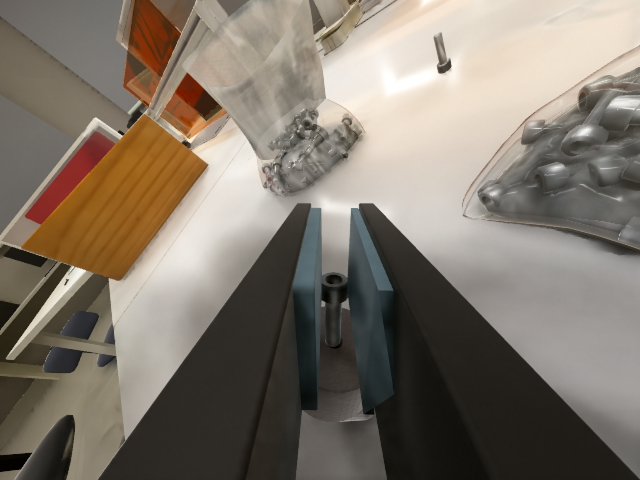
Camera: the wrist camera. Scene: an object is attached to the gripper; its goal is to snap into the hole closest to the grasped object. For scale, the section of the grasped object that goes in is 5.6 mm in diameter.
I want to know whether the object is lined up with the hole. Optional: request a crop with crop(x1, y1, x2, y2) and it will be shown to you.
crop(290, 270, 410, 390)
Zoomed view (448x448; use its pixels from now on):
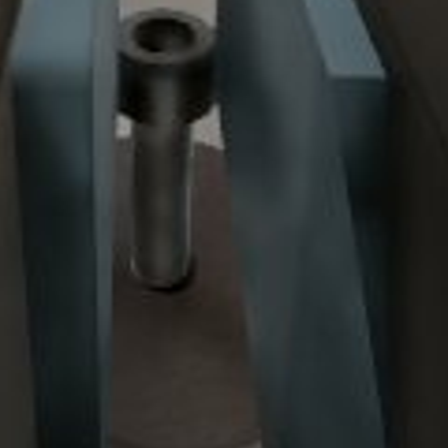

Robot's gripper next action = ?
Swing the object's tail end 5° to the right and 6° nearer to the camera, pivoting on its leading end. Move the object 0.5 mm to the right and 2.2 mm further from the camera. Then slide it straight in.
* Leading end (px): (159, 266)
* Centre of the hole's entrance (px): (165, 264)
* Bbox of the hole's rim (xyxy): [133, 237, 196, 294]
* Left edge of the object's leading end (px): (130, 262)
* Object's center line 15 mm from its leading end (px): (161, 140)
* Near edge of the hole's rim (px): (160, 293)
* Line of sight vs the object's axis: 43°
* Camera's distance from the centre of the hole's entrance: 9.2 cm
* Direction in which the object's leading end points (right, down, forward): [0.01, 0.92, 0.39]
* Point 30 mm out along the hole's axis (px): (200, 28)
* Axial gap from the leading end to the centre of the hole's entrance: 2.6 mm
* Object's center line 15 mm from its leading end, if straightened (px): (175, 155)
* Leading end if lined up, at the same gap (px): (167, 247)
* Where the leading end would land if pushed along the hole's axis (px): (156, 283)
